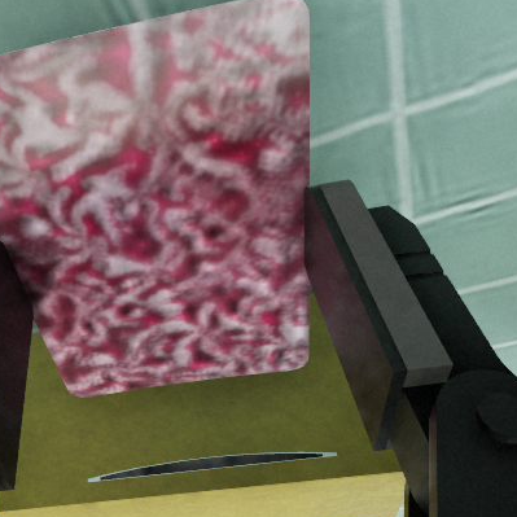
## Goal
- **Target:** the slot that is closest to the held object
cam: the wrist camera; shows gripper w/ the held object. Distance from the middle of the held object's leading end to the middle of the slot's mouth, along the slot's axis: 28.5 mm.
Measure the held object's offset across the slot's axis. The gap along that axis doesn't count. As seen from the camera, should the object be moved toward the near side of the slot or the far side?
near
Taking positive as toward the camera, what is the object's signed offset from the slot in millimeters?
-8 mm
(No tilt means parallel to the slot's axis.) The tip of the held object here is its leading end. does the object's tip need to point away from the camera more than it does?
yes
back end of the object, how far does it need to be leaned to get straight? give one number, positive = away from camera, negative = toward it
-4°
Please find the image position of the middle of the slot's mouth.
(207, 463)
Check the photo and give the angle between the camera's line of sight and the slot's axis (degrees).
23°
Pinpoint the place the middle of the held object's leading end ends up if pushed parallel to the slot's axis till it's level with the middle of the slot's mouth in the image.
(199, 436)
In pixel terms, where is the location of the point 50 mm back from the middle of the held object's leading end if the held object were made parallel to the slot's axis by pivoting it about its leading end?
(152, 238)
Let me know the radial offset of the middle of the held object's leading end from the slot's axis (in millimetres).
8 mm
